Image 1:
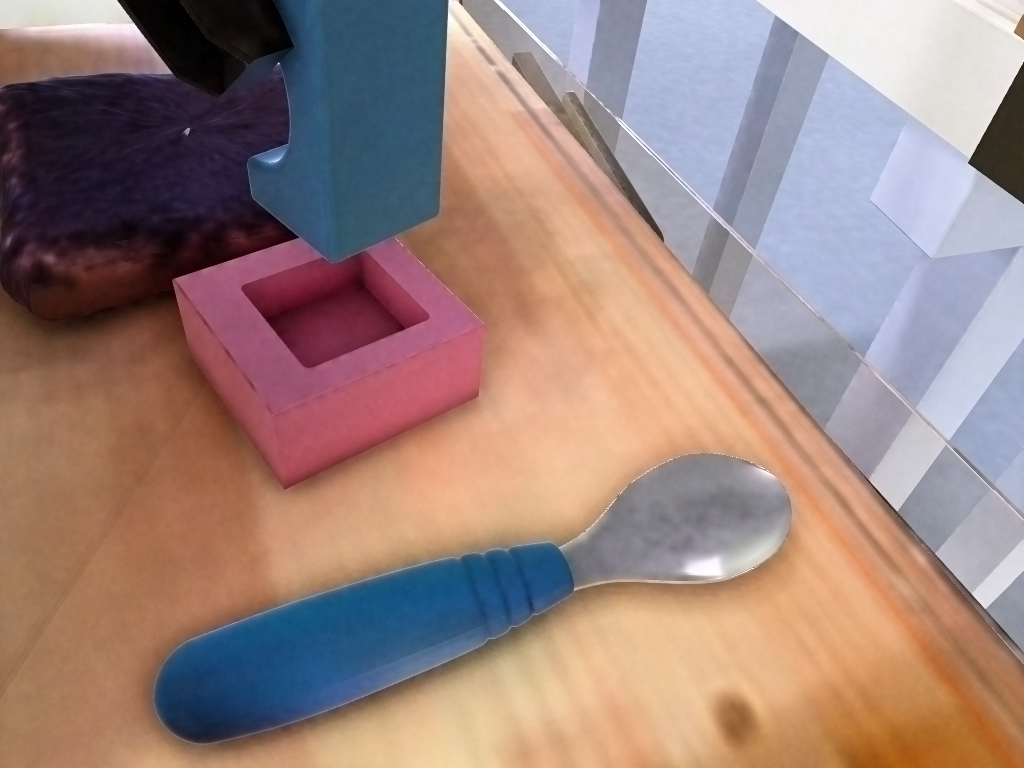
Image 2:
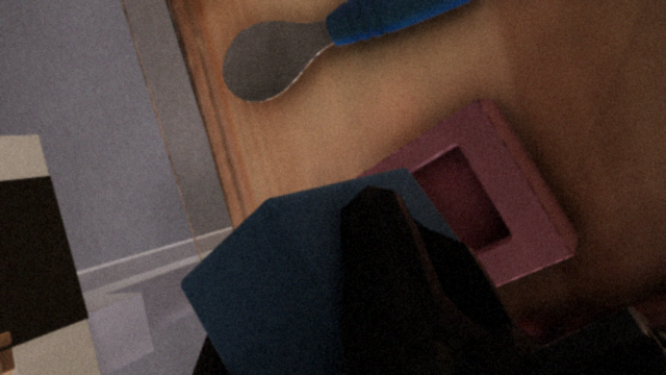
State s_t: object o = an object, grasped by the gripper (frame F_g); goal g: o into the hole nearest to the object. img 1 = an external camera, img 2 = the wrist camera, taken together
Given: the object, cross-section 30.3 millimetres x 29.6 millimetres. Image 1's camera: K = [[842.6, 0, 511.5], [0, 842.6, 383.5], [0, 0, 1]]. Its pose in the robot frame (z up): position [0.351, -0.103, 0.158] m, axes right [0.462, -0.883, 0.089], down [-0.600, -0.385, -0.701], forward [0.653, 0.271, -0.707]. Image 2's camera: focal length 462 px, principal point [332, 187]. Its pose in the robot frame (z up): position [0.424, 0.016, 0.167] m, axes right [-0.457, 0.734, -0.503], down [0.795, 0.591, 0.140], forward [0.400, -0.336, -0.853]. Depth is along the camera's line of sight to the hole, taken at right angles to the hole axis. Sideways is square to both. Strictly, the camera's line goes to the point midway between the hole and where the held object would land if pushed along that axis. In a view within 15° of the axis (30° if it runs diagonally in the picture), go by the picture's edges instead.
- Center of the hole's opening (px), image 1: [335, 302]
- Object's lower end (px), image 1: [346, 208]
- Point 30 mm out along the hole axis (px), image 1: [326, 193]
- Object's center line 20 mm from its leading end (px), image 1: [342, 126]
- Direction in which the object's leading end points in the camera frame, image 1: [-0.10, 0.69, 0.72]
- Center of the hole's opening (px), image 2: [439, 214]
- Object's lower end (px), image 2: [399, 239]
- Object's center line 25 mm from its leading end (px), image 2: [357, 263]
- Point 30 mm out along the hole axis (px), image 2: [404, 235]
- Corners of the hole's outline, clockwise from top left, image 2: [373, 192], [456, 141], [514, 239], [423, 280]
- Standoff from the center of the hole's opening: 24.3 mm
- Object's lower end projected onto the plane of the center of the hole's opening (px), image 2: [427, 221]
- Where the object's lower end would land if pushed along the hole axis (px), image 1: [351, 294]
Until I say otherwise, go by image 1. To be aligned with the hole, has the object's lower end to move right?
No
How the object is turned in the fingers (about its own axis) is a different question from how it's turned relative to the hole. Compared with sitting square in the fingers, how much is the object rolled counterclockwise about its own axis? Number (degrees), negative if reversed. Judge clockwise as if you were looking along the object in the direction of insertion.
0
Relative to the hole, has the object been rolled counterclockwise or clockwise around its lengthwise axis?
Counterclockwise
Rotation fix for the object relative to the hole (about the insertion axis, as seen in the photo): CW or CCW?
CW
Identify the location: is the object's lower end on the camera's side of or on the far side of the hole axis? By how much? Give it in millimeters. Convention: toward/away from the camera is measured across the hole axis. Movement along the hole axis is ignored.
2.6 mm to the far side
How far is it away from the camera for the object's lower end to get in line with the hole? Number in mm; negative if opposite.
-2.6
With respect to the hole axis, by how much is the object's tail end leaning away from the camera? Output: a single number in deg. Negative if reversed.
-1
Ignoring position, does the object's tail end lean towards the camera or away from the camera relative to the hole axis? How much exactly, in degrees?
1° towards
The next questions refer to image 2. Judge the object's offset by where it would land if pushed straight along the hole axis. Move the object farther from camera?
No
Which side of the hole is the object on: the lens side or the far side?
the far side
